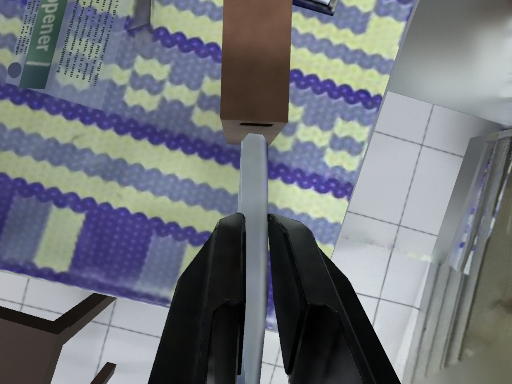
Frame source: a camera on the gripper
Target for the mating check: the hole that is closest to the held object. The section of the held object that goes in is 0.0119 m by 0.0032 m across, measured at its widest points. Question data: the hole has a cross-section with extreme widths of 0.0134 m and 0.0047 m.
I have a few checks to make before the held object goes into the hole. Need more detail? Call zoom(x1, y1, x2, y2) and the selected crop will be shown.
zoom(160, 100, 330, 270)
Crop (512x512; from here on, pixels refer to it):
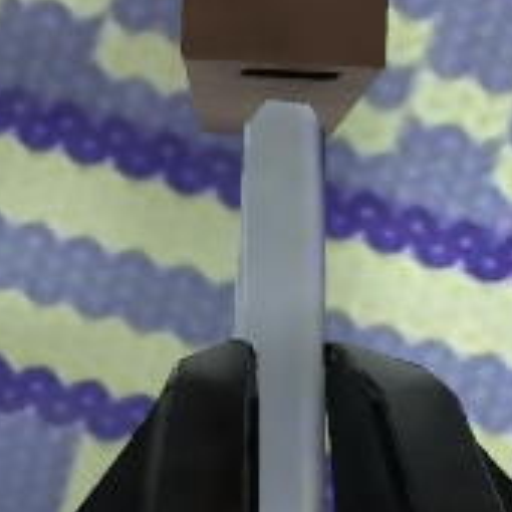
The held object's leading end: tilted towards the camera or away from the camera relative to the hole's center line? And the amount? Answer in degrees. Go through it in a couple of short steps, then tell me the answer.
If it were straight, the held object would be seen about 79° from end-on
It's seen about 72° from end-on
Its rear end leans 79 - 72 = 7° towards the camera, so its leading end points away from the camera
So: 7° away
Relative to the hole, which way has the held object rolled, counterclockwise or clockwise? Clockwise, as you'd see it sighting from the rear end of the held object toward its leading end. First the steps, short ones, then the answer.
Across its leading end, its midline runs from [258, 100] to [314, 107]
Matched to the hole, that would run from [257, 102] to [315, 105]
So it's rolled about 12° clockwise
So: clockwise
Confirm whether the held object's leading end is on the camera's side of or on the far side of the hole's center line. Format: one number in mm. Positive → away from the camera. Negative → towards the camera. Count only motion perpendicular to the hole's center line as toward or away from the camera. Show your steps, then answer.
Leading end at [286, 103], hole at [290, 74]
Gap along the axis ≈ 3.1 mm
Pushed straight in, it lands at [287, 80]
Its miss has a component of 6.0 px away from the camera
Scale that way ≈ 1.77 px/mm
Offset = 6.0 / 1.77 = 3.4 mm
So: 3.4
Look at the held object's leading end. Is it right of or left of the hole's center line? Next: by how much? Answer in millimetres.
0.4 mm left
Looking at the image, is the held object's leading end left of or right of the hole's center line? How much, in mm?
0.4 mm left
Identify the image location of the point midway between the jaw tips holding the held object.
[289, 355]
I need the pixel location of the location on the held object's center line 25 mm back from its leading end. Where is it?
[281, 287]
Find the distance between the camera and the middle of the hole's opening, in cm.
10.4 cm
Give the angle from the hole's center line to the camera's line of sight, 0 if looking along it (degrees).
77
